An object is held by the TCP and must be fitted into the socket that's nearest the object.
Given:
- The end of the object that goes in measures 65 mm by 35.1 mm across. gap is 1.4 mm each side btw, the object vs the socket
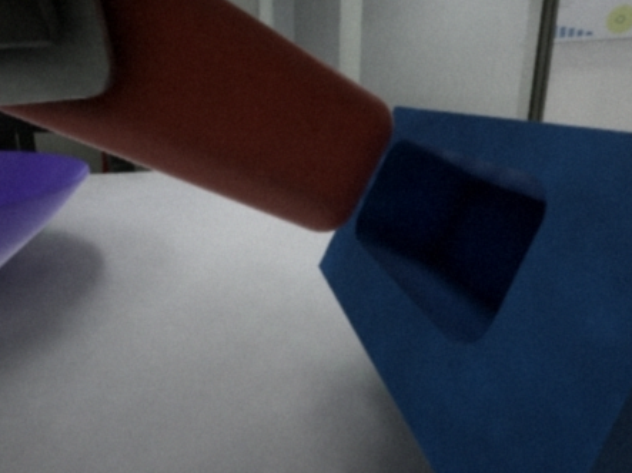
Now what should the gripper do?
Tilt the object's rear end 2° down in the image, pivoting on its leading end. Twist it 2° clockwise, as seen from its rear end. Shift the object 4.3 mm down in the image and 23.4 mm towards the camera. Then guide it straight in.
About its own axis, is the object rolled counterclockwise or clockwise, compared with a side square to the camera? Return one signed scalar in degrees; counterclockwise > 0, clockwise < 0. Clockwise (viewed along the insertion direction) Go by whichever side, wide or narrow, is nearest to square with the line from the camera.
1
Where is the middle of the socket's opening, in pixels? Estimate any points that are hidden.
[422, 215]
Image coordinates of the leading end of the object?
[336, 160]
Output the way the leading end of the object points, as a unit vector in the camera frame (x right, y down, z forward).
[0.79, 0.42, 0.44]
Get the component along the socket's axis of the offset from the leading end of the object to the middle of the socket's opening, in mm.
20.1
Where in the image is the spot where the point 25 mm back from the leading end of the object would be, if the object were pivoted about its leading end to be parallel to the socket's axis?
[258, 124]
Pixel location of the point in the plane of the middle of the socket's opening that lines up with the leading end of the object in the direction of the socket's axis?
[388, 184]
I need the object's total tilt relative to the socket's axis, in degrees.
2
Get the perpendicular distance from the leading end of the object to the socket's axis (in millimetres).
23.8
